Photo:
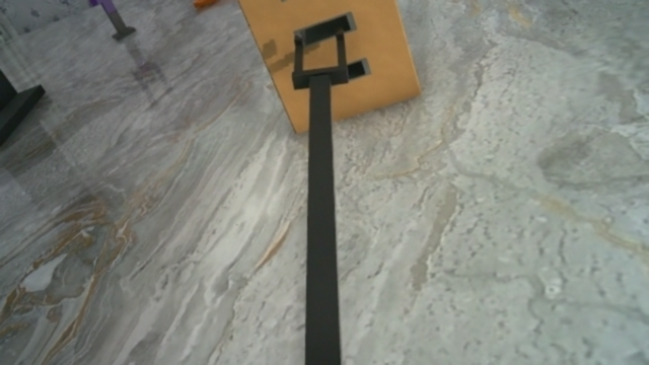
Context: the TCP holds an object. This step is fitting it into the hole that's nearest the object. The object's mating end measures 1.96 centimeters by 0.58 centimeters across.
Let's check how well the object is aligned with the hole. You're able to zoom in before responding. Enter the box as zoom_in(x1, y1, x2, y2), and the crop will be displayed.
zoom_in(270, 10, 420, 160)
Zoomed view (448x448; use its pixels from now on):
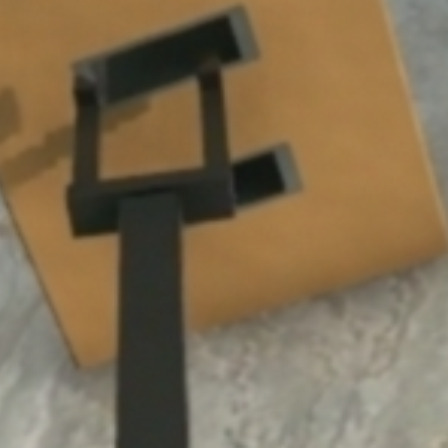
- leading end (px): (149, 85)
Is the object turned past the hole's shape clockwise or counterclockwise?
clockwise
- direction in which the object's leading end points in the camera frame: [-0.01, -0.63, 0.78]
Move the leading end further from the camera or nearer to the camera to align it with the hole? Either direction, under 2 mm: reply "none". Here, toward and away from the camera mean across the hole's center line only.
none
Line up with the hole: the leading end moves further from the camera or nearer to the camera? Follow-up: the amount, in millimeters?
0 mm
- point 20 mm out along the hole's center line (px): (166, 114)
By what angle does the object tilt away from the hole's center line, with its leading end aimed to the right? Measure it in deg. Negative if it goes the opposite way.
0
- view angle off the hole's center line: 19°
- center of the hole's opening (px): (165, 60)
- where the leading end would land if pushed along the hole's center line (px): (149, 60)
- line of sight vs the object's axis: 25°
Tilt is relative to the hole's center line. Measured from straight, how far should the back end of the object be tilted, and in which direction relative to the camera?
5°, toward the camera
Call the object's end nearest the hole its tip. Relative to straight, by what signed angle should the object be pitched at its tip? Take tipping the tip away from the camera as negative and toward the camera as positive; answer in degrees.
-5°
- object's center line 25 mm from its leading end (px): (150, 172)
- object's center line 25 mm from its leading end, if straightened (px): (149, 158)
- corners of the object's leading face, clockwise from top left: (73, 74), (219, 55), (224, 95), (80, 114)
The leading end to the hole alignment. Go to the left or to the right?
right
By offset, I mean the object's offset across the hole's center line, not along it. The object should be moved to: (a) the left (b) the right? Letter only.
b
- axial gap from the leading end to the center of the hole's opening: 9 mm
